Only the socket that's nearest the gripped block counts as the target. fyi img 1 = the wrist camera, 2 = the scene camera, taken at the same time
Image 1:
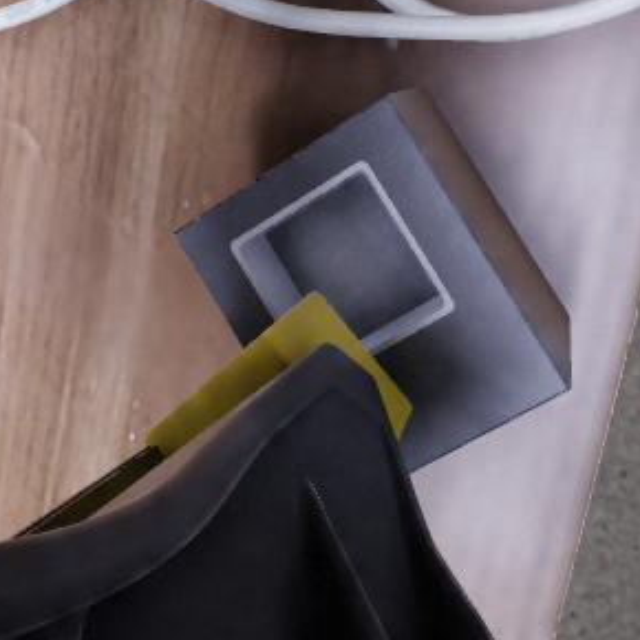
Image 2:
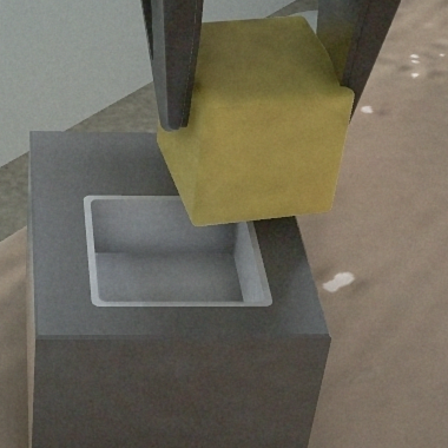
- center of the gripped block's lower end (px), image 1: (312, 391)
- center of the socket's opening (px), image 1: (339, 275)
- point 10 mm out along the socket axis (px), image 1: (322, 292)
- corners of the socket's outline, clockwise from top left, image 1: (236, 246), (362, 167), (447, 305), (317, 379)
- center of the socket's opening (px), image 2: (174, 248)
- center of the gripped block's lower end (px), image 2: (241, 177)
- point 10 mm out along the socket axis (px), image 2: (179, 200)
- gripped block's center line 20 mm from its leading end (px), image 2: (255, 81)
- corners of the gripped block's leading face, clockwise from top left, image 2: (154, 141), (285, 129), (333, 214), (192, 230)
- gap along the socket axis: 5.0 mm
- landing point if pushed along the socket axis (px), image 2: (238, 199)
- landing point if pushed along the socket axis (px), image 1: (320, 379)
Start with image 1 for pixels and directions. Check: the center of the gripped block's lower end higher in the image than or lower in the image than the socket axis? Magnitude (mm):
lower, 18.5 mm
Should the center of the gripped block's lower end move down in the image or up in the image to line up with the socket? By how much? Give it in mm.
up, 18.5 mm
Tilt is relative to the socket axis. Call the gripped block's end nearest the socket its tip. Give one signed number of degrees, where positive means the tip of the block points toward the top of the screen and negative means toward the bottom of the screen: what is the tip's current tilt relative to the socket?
-2
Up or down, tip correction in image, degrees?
Up 2°
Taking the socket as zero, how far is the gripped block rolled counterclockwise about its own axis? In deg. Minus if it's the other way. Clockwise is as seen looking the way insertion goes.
+9
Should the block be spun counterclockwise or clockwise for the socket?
Clockwise
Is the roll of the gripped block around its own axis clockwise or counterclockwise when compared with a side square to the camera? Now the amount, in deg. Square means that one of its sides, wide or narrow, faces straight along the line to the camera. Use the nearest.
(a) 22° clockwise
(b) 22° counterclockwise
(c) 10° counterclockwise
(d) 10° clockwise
d
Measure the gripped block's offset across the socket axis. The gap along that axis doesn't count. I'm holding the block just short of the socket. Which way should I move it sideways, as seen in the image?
Right.
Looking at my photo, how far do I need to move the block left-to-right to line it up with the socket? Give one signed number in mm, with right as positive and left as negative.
+3.4 mm
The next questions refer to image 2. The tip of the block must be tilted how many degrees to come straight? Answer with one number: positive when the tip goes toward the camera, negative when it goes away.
+2°
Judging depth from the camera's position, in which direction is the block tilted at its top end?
Toward the camera's position
